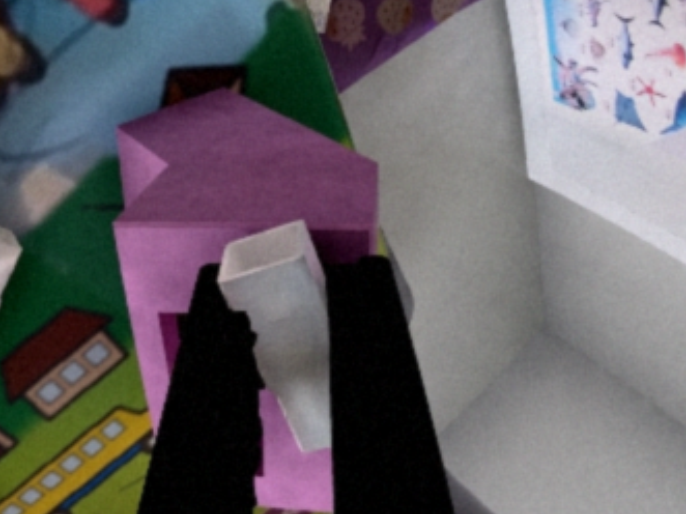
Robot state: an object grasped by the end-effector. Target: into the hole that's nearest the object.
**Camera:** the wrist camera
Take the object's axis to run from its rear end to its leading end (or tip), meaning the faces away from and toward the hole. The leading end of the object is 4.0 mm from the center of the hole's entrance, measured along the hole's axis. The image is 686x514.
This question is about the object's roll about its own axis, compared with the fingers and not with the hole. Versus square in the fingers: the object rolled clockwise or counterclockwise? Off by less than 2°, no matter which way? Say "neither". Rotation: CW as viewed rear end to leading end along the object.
counterclockwise

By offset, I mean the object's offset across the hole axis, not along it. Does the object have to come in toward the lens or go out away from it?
out

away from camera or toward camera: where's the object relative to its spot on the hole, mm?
toward camera, 20.5 mm

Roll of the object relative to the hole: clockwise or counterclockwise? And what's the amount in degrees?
counterclockwise, 17°

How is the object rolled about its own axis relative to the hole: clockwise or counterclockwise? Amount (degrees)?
counterclockwise, 17°

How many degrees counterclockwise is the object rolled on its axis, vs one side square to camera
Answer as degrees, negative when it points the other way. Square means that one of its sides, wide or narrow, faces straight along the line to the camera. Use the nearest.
19

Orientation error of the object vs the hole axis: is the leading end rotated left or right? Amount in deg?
left, 8°

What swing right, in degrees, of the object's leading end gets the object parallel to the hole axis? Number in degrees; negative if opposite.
8
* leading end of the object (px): (301, 321)
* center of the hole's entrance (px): (216, 401)
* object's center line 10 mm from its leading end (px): (301, 370)
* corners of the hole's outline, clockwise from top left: (157, 311), (253, 316), (267, 477), (186, 469)
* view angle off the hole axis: 42°
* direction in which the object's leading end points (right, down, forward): [0.07, -0.51, 0.86]
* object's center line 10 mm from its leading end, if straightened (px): (288, 368)
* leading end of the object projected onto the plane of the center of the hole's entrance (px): (305, 305)
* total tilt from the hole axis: 8°
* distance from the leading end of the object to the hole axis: 21.8 mm
